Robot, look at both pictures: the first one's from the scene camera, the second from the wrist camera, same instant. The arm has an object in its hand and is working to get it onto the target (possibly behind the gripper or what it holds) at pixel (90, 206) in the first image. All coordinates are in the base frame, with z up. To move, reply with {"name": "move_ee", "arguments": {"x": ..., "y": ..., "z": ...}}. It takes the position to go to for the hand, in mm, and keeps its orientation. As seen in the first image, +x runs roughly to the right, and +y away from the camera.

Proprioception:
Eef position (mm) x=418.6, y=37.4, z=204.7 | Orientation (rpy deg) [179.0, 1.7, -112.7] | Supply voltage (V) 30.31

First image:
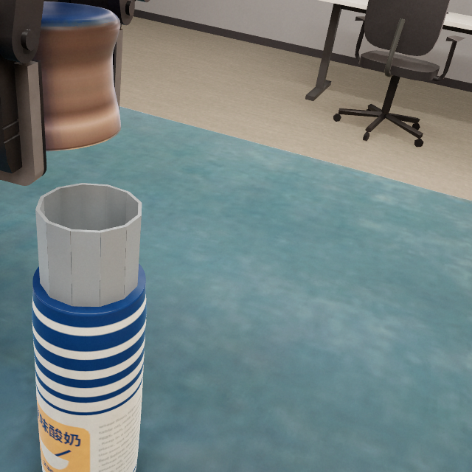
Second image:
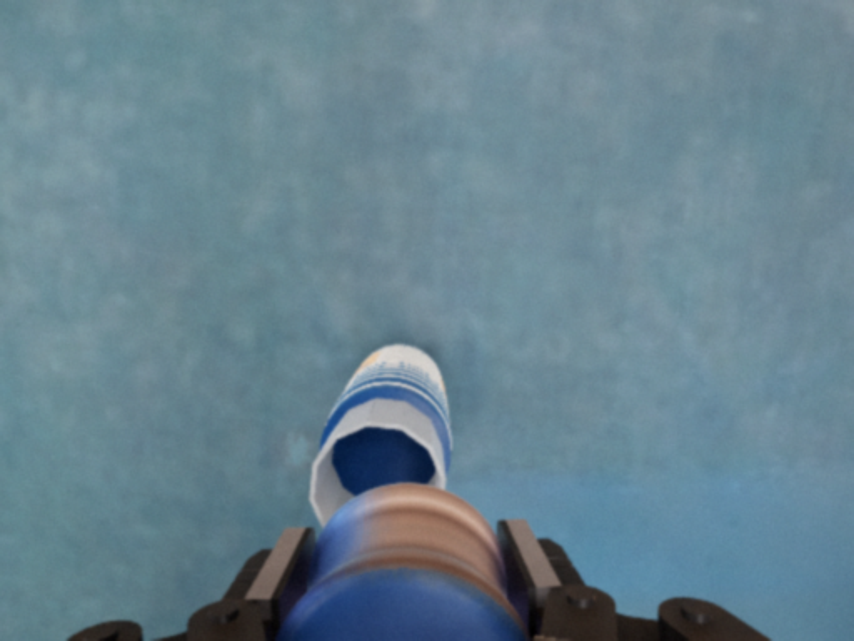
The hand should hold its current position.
{"name": "move_ee", "arguments": {"x": 418.6, "y": 37.4, "z": 204.7}}

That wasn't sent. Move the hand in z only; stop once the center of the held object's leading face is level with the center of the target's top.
{"name": "move_ee", "arguments": {"x": 418.6, "y": 37.4, "z": 171.7}}
